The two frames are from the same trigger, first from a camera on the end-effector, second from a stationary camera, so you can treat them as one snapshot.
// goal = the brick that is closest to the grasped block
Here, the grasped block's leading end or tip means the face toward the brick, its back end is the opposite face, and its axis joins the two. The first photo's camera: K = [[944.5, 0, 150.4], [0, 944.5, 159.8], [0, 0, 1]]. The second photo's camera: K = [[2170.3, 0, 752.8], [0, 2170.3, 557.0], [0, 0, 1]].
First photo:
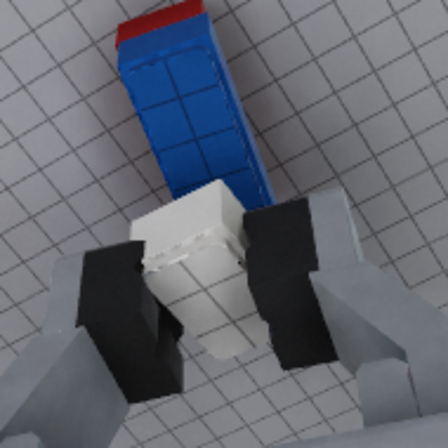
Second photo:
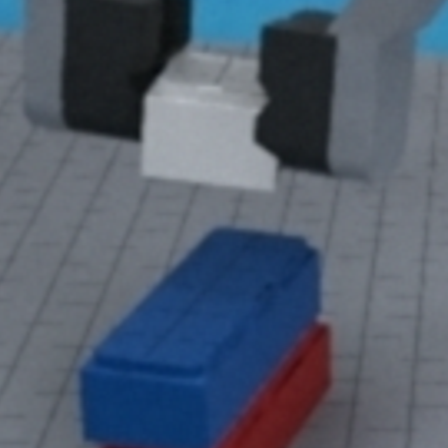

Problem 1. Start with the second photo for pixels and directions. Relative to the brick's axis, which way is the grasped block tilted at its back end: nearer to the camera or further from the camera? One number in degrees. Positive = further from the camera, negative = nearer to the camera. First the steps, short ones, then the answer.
Leading end at [217, 162]
10 mm back along its center line: [222, 83]
If it were straight, that would be at [215, 85]
The difference has a component of 2.6 px further from the camera
At about 2.43 px/mm, that's 2.6 / 2.43 = 1.1 mm
Its back end leans asin(1.1 / 10) = 6° that way, so its leading end points nearer to the camera
Final answer: 6
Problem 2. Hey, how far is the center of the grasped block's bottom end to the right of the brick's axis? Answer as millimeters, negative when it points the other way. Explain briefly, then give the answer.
Leading end at [217, 162], brick at [207, 289]
Gap along the axis ≈ 16.0 mm
Pushed straight on, it lands at [221, 281]
Its miss has a component of 14.8 px to the right
Scale that way ≈ 7.98 px/mm
Offset = 14.8 / 7.98 = 1.9 mm
Final answer: 1.9
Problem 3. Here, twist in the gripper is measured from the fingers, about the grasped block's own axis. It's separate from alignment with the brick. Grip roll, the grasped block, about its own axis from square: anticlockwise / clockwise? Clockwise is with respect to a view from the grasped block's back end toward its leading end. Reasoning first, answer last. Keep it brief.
Across its leading end, its midline runs from [153, 154] to [281, 170]
Square in the fingers, that would run from [157, 151] to [278, 173]
So it's rolled about 14° anticlockwise
Final answer: Anticlockwise
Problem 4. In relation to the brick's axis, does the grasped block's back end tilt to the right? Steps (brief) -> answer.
Leading end at [217, 162]
10 mm back along its center line: [222, 83]
If it were straight, that would be at [215, 85]
The difference has a component of 7.9 px to the right
At about 8.29 px/mm, that's 7.9 / 8.29 = 1.0 mm
Its back end leans asin(1.0 / 10) = 6° that way, so its leading end points to the left
Final answer: Yes
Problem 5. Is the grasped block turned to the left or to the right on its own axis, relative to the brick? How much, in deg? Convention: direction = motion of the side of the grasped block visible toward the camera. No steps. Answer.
Right, 13 degrees
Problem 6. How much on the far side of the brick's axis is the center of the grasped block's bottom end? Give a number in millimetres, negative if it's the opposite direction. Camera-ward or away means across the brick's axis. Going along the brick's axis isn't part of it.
2.6
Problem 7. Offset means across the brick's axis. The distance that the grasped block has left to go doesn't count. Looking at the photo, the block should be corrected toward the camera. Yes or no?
Yes
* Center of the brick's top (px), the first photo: [211, 179]
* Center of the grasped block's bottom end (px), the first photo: [216, 250]
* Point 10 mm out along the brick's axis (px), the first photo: [214, 211]
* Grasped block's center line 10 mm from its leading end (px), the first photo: [218, 297]
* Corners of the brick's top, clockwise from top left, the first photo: [122, 74], [206, 45], [291, 272], [216, 294]
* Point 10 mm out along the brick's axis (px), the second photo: [204, 215]
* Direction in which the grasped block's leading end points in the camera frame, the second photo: [-0.15, 0.92, 0.36]
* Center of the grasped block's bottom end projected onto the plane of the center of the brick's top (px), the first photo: [213, 195]
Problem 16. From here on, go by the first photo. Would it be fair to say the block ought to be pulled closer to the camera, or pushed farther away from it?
pulled
